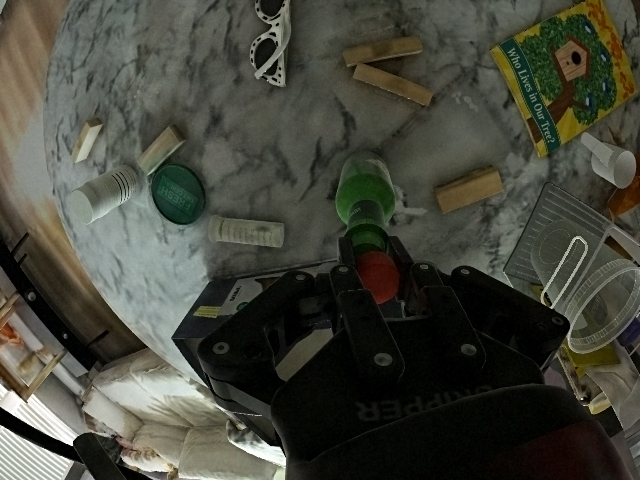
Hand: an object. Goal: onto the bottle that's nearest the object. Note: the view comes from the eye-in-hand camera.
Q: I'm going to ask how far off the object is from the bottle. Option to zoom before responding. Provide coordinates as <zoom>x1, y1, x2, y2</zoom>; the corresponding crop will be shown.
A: <zoom>320, 210, 420, 310</zoom>
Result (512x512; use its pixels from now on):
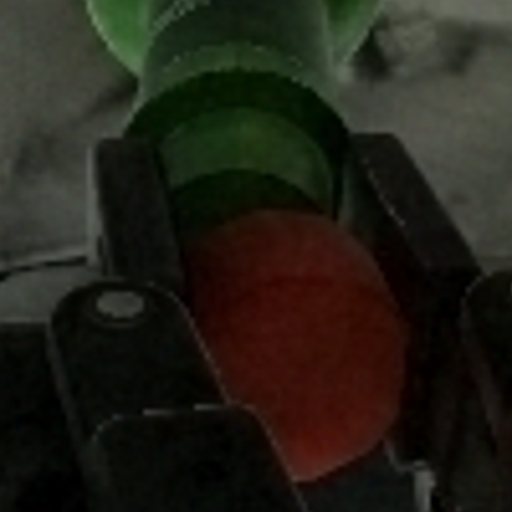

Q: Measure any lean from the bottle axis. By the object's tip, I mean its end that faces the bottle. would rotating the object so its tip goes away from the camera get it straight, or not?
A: no

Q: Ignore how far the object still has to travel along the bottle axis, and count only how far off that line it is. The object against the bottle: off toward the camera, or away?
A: away

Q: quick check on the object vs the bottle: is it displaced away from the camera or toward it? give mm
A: away from the camera, 4 mm

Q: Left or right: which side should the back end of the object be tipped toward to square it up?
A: Left

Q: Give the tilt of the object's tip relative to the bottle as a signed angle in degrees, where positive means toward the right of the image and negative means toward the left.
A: -10°

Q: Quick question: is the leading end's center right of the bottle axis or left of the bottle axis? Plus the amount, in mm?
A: Right, 3 mm

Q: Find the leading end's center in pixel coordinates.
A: (269, 312)

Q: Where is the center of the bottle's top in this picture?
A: (236, 255)

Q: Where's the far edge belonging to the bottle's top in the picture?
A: (237, 336)

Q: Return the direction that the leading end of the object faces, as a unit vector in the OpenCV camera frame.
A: [-0.02, -0.38, 0.92]

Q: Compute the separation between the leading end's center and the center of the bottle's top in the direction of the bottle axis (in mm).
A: 4 mm

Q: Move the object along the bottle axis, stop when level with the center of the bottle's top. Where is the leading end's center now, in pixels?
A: (269, 289)

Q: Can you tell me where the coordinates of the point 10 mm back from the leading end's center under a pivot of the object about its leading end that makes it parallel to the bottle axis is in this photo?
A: (270, 370)
